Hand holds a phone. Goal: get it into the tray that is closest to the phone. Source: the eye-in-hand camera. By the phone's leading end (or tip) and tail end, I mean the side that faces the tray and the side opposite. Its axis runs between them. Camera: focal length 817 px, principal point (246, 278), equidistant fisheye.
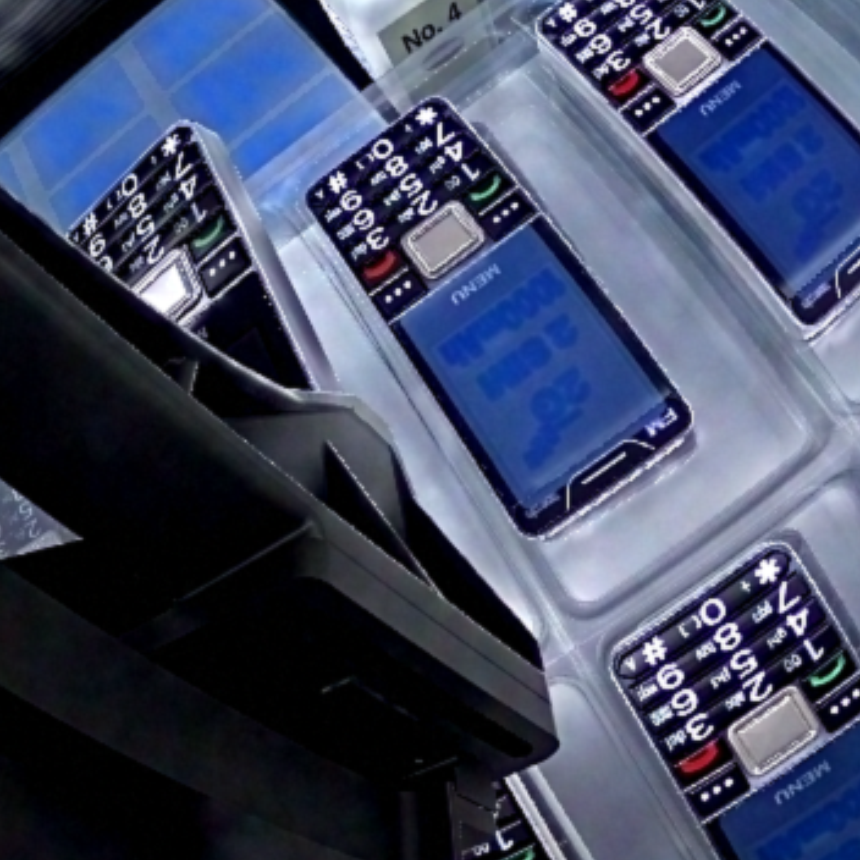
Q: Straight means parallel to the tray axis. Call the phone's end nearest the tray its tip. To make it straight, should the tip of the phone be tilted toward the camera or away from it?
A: The tip should be tilted 11° away from the camera.

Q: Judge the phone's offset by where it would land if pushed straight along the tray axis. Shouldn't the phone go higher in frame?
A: No

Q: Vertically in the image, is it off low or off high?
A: High

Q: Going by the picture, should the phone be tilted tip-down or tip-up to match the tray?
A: tip-down

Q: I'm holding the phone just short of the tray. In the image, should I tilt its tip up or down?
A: Down

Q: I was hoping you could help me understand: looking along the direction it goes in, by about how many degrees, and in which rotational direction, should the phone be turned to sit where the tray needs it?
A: 4° counterclockwise

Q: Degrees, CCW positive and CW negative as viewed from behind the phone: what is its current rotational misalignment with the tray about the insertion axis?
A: -4°

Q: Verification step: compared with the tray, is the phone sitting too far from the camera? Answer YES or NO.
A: YES
